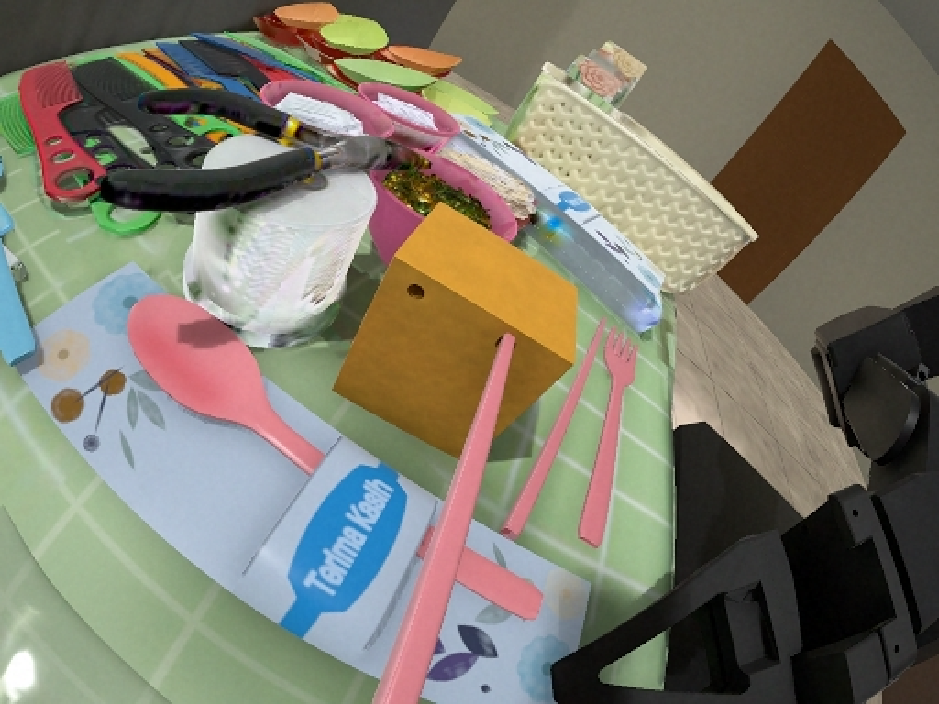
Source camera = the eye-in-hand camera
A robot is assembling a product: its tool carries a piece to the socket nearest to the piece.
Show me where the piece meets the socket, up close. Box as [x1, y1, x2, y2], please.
[420, 230, 610, 420]
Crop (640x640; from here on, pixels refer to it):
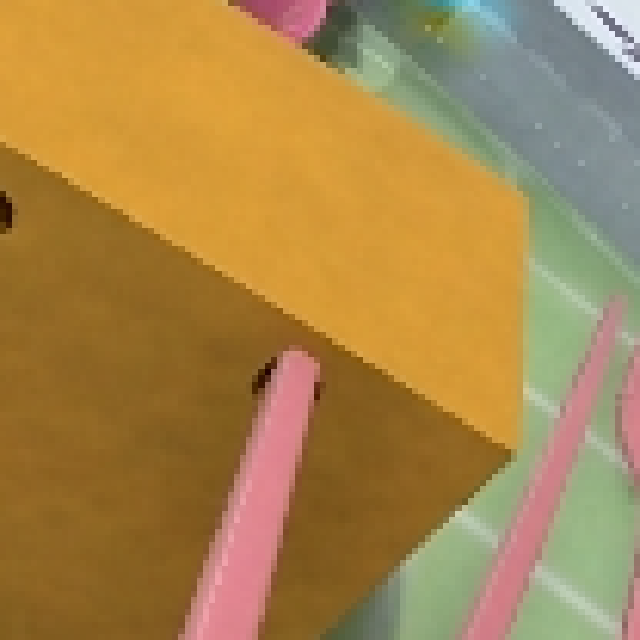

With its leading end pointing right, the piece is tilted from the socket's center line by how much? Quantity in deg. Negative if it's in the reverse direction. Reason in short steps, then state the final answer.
Leading end at [297, 366]
20 mm back along its center line: [247, 538]
If it were straight, that would be at [253, 541]
The difference has a component of 6.9 px left
At about 14.69 px/mm, that's 6.9 / 14.69 = 0.5 mm
Its tail end leans asin(0.5 / 20) = 1° that way, so its leading end points right
So: 1

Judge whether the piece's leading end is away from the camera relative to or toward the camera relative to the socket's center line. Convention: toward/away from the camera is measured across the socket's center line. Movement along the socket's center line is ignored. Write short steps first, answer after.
Leading end at [297, 366], socket at [286, 388]
Gap along the axis ≈ 0.3 mm
Pushed straight in, it lands at [297, 364]
Its miss has a component of 25.8 px toward the camera
Scale that way ≈ 9.91 px/mm
Offset = 25.8 / 9.91 = 2.6 mm
So: toward

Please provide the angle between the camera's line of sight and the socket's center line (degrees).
39

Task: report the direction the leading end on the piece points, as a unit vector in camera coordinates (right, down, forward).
[0.24, -0.61, 0.76]

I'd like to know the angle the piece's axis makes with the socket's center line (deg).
1

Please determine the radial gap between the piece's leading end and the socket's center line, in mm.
2.6
